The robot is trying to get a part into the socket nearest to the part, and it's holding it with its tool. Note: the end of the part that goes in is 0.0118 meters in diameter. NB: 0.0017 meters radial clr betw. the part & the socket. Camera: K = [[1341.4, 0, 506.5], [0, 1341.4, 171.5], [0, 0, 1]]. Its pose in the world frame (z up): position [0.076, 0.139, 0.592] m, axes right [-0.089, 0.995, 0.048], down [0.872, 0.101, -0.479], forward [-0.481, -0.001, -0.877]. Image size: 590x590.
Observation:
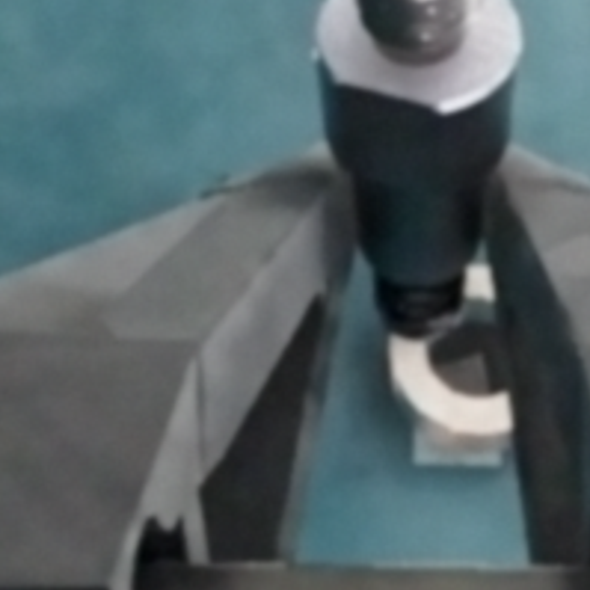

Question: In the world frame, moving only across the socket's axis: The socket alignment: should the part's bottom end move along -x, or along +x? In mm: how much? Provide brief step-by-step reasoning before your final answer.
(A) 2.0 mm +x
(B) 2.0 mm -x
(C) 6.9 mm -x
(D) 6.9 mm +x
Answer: Move right ≈ 8.0 mm, along [-0.08, 1.00, 0.00]
Move farther from the camera ≈ 1.4 mm, along [-1.00, -0.08, 0.00]
x: 8.0 × -0.08 + 1.4 × -1.0 = -2.0 mm
=> B
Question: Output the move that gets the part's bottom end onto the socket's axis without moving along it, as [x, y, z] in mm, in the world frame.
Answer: [-2.1, 7.8, 0.0]
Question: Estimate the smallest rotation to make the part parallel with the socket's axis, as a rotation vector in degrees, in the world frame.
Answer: [-1, 6, 0]
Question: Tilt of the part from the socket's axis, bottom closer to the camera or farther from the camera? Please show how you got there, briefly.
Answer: Bottom at (421, 308)
50 mm back along its center line: (418, 63)
If it were straight, that would be at (417, 108)
The difference has a component of 46.7 px farther from the camera
At about 8.62 px/mm, that's 46.7 / 8.62 = 5.4 mm
Its upper end leans asin(5.4 / 50) = 6° that way, so its bottom points closer to the camera
=> Closer
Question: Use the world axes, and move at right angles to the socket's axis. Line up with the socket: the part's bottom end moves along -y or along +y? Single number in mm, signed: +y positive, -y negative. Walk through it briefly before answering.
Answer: Move right ≈ 8.0 mm, along [-0.08, 1.00, 0.00]
Move farther from the camera ≈ 1.4 mm, along [-1.00, -0.08, 0.00]
y: 8.0 × 1.0 + 1.4 × -0.08 = 7.9 mm
=> 7.9
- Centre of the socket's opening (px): (479, 346)
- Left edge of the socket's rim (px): (424, 345)
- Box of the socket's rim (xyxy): [424, 296, 533, 398]
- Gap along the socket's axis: 16.6 mm
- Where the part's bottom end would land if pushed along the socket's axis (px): (422, 354)
